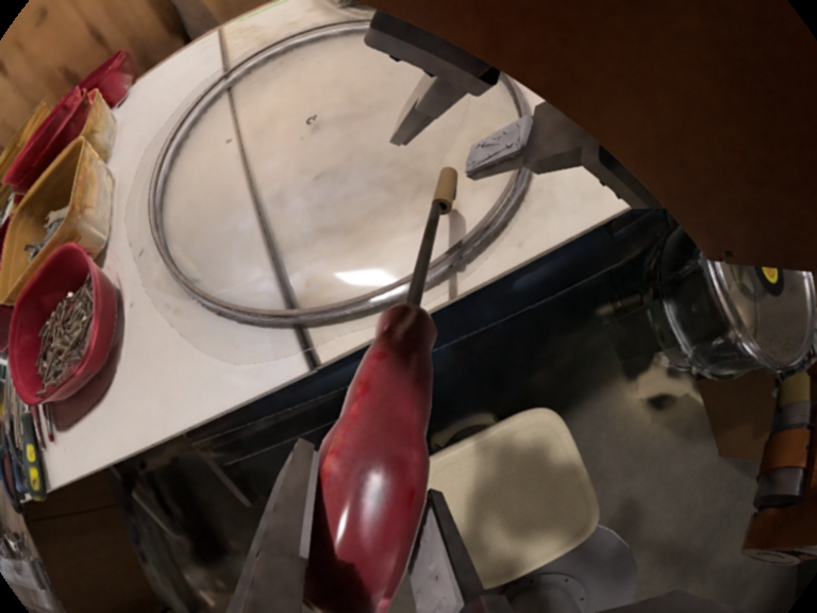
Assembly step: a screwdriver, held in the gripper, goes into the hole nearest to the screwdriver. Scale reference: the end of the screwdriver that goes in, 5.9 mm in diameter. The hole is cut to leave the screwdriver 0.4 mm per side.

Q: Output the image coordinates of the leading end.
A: (437, 201)
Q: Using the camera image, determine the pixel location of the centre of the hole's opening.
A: (441, 206)
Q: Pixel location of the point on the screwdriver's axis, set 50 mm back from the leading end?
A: (425, 250)
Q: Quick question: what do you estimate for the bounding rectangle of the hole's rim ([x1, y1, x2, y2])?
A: [435, 202, 447, 211]
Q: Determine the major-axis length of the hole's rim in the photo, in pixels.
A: 11 px
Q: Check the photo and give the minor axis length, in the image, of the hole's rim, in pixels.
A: 9 px
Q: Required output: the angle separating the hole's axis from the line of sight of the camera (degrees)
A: 35.5°
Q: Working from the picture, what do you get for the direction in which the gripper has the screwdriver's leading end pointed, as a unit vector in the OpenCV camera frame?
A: [0.18, -0.70, 0.69]
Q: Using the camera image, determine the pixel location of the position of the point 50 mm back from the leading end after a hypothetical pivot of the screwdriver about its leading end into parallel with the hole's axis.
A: (423, 260)
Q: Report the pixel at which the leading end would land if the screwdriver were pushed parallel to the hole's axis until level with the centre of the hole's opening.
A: (438, 200)
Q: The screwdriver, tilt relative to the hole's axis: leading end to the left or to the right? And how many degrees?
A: Left, 0.3°
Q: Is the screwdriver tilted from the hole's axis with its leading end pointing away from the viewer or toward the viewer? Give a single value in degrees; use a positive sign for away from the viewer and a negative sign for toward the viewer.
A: 7.3
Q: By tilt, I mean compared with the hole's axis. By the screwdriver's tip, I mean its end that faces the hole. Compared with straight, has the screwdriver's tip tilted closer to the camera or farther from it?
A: Farther from the camera.
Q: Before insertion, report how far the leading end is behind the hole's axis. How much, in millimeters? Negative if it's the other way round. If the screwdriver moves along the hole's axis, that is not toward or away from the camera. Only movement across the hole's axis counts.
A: -4
